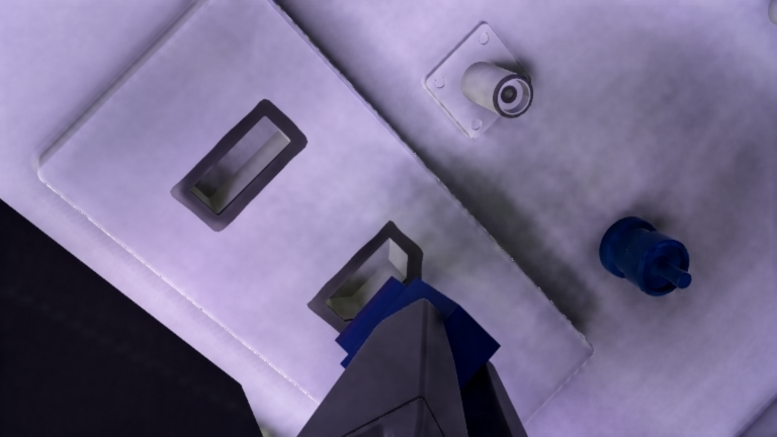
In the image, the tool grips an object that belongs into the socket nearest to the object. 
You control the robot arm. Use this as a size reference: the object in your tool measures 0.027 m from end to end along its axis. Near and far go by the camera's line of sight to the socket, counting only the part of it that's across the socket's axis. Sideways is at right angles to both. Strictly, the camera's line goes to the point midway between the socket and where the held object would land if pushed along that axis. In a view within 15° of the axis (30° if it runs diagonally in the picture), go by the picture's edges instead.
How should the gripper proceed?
Tilt the object's back end 7 deg left, pivoting on its leading end. Shift the object 0.0039 m right and 0.0018 m towards the camera. Then slide it straight in.

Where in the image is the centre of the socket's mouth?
[373, 284]

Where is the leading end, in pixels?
[376, 319]

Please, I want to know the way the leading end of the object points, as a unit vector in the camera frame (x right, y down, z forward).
[-0.41, -0.23, 0.88]

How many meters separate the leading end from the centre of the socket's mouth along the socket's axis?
0.0085 m

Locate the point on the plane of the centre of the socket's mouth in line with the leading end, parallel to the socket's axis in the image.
[362, 302]

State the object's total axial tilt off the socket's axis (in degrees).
7 deg
